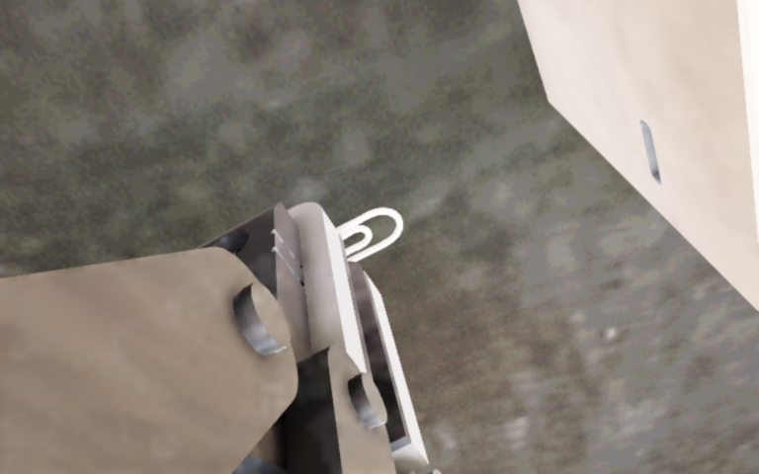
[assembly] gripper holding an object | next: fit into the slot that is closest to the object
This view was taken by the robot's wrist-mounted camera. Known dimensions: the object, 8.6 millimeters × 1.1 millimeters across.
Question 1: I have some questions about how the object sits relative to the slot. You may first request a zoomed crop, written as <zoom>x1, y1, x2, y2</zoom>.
<zoom>319, 0, 759, 440</zoom>
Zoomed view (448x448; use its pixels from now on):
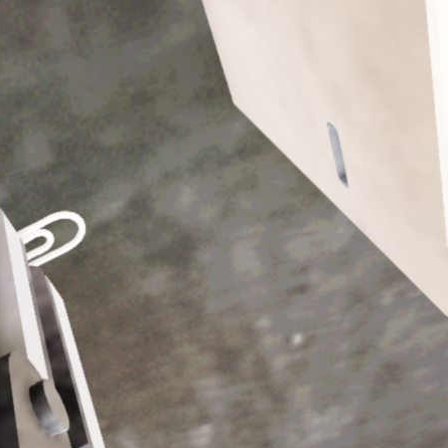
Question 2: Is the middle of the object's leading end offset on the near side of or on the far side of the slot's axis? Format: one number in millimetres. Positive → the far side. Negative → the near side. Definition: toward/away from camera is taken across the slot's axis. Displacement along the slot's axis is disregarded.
1
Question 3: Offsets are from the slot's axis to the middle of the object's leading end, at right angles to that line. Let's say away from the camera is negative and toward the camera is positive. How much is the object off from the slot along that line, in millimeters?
-1 mm
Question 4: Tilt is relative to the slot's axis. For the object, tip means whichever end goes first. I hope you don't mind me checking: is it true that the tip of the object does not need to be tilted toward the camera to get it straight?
No
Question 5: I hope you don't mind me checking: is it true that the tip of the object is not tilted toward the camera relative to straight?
Yes
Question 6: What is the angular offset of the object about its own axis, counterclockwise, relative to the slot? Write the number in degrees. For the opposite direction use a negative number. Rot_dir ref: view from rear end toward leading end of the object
-9
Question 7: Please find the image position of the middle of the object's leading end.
(83,220)
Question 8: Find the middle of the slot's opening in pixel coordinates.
(338,155)
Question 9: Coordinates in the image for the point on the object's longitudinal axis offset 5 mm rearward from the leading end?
(55,235)
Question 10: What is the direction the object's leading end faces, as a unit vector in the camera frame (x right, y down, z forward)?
[0.89, -0.46, -0.07]
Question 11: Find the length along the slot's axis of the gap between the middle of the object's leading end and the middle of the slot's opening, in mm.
38
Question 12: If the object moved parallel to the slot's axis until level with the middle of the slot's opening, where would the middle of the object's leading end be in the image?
(312,110)
